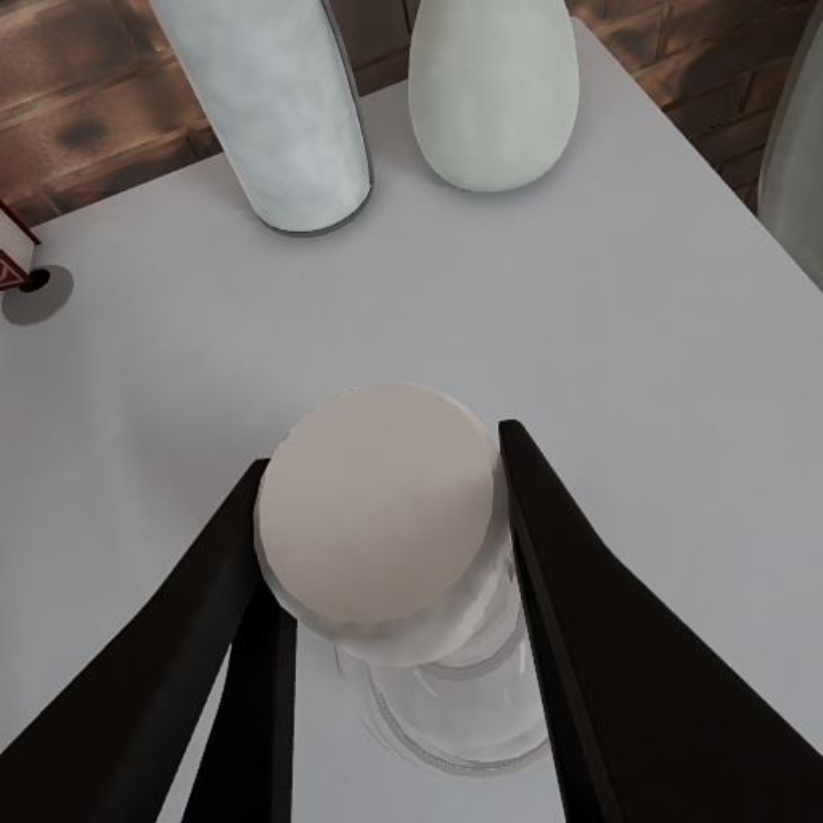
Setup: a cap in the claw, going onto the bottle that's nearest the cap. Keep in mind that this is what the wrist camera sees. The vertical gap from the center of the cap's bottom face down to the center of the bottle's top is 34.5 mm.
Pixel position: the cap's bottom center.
(405, 551)
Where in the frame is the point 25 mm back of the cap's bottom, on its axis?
(379, 506)
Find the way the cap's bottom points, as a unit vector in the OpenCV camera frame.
[0.14, 0.44, 0.89]
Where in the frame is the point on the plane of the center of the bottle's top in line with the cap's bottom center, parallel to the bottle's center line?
(430, 592)
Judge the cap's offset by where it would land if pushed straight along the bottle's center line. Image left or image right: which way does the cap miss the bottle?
Image left
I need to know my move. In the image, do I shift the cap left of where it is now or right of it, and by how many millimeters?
Right of it, 3.6 mm
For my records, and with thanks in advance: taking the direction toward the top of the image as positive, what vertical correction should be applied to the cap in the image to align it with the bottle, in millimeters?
+3.8 mm
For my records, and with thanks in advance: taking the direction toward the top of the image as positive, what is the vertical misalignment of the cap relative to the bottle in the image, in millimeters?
-3.8 mm
